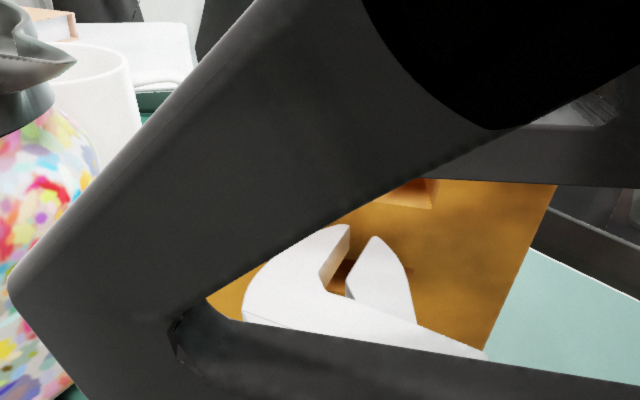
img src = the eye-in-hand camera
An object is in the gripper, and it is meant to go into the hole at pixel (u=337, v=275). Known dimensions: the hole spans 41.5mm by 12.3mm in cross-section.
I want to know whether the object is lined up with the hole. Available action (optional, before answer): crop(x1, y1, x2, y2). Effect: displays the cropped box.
crop(160, 100, 460, 400)
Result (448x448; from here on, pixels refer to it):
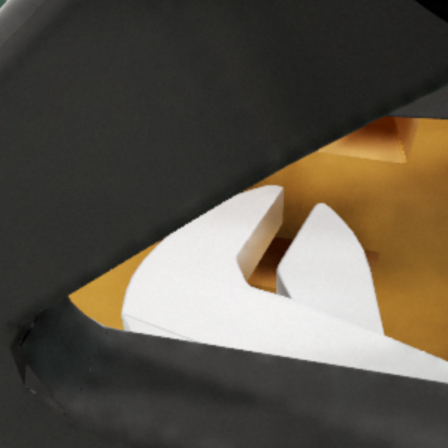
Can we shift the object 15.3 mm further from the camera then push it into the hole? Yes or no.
No. Swing the object's back end 13° nearer to the camera, pivoting on its leading end. Twist it 8° clockwise, as seen from its back end. Then make that move, and guide it straight in.
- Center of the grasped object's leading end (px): [266, 202]
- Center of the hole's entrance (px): [264, 261]
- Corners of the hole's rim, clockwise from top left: [158, 220], [380, 251], [365, 300], [154, 271]
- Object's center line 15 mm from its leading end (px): [263, 272]
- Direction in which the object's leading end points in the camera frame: [0.05, -0.69, 0.72]
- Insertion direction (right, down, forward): [0.05, -0.51, 0.86]
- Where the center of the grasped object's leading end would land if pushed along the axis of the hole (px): [266, 195]
